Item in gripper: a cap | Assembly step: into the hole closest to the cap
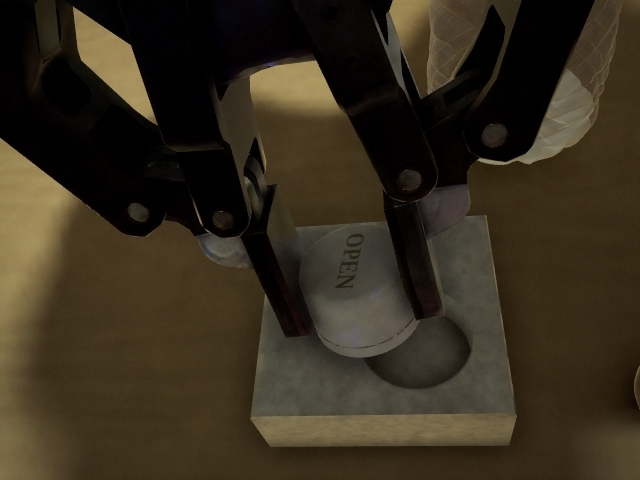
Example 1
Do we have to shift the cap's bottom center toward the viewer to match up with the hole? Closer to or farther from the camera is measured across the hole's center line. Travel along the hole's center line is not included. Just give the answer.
yes
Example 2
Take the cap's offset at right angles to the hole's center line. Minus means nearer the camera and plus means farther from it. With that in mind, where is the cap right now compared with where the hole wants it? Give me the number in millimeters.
+7 mm
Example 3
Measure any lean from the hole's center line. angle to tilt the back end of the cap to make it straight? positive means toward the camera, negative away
+12°
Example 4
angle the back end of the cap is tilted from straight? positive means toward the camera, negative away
-12°
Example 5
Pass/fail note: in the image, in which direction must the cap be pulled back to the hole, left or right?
Right
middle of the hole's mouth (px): (414, 335)
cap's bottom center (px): (368, 312)
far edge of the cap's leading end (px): (365, 274)
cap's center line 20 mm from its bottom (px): (350, 263)
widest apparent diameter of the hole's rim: 114 px
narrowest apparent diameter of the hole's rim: 101 px
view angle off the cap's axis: 43°
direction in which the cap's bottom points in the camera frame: [0.28, 0.72, 0.63]
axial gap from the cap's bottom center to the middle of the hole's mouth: 4 mm
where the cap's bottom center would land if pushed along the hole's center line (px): (369, 319)
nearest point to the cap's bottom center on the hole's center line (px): (414, 328)
